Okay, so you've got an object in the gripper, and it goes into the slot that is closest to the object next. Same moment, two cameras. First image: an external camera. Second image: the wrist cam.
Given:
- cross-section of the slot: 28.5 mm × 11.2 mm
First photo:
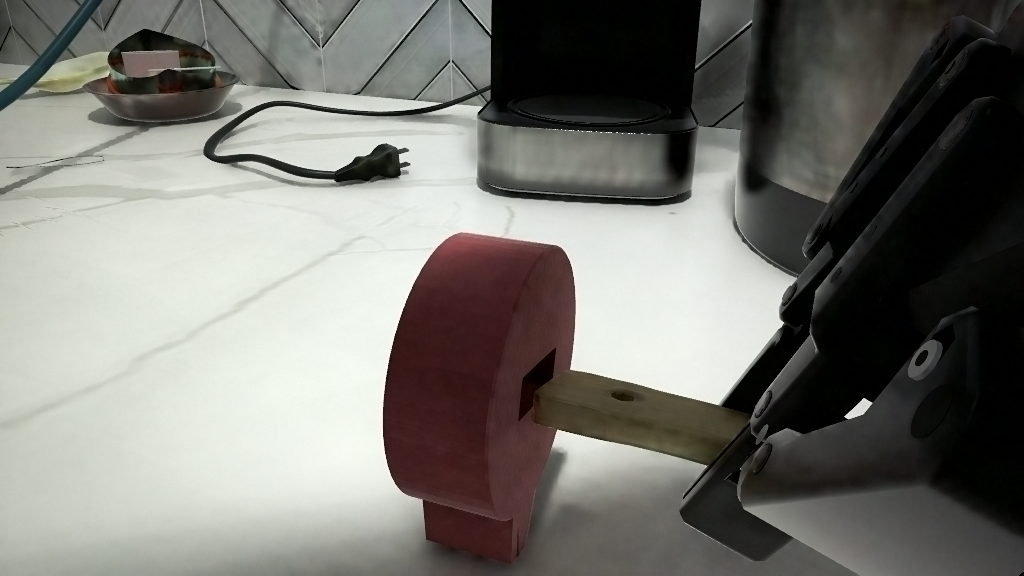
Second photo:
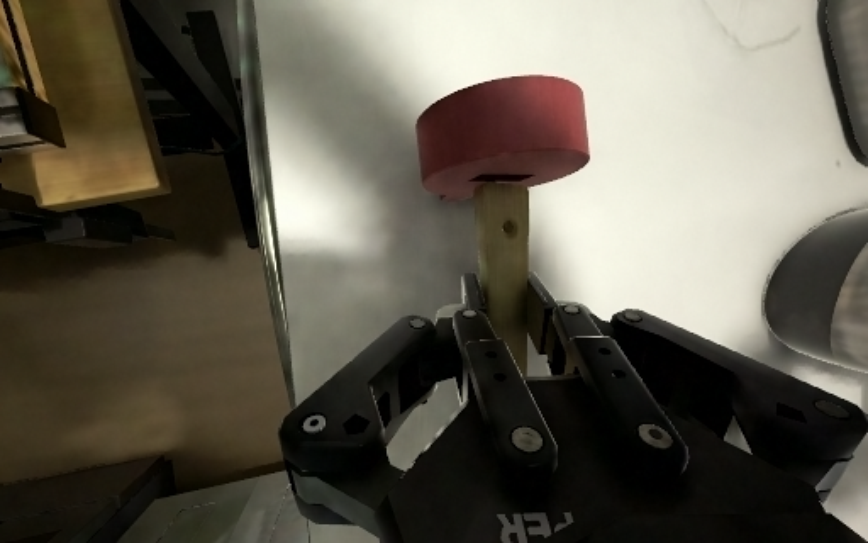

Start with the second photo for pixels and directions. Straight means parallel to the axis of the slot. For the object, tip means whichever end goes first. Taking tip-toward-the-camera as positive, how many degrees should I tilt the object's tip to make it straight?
3 degrees

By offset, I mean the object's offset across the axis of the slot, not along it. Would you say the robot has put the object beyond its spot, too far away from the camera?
Yes

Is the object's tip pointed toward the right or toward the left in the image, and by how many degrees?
Toward the right, 3°

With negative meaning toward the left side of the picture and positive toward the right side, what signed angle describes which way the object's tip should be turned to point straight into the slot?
-3°

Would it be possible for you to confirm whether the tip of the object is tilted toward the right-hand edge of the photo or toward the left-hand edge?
It is tilted toward the right-hand edge.

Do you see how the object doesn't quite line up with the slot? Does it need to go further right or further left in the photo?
It needs to go further right.

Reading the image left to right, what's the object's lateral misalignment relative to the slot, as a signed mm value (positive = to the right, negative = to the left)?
-0.8 mm

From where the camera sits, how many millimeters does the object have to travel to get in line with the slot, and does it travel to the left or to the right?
0.8 mm, to the right
